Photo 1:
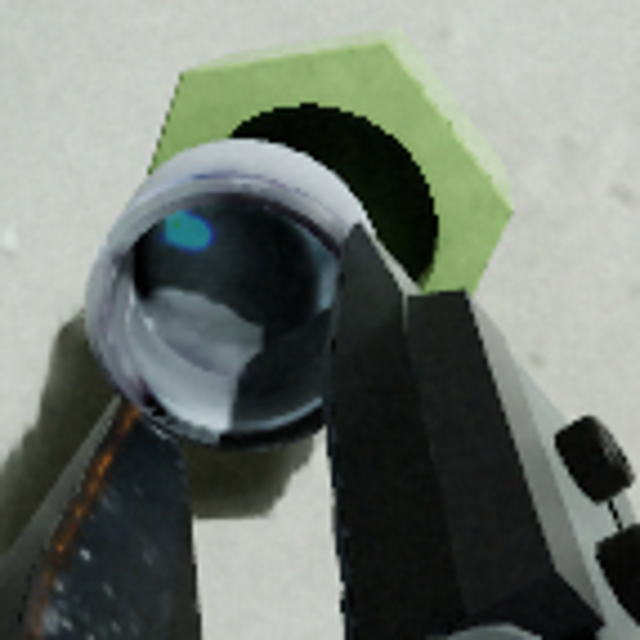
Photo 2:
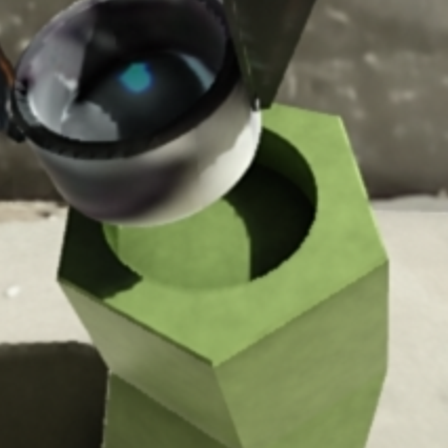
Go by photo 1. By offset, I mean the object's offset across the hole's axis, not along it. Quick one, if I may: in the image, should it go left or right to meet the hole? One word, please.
right

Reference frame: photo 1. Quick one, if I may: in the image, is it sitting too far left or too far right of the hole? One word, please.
left

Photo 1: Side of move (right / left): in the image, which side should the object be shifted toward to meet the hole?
Right

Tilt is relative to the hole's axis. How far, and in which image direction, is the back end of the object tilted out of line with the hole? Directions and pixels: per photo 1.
4° to the right

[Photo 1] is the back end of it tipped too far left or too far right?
right

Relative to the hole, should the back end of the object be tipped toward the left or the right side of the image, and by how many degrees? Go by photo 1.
Toward the left side, 4 degrees

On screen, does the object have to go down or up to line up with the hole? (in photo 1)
Up

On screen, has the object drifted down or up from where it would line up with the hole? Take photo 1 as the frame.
Down

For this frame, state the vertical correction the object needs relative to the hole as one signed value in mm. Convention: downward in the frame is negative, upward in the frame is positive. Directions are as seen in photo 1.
+1 mm

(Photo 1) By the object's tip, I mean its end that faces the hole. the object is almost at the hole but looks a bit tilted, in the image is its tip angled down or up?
its tip is angled up.
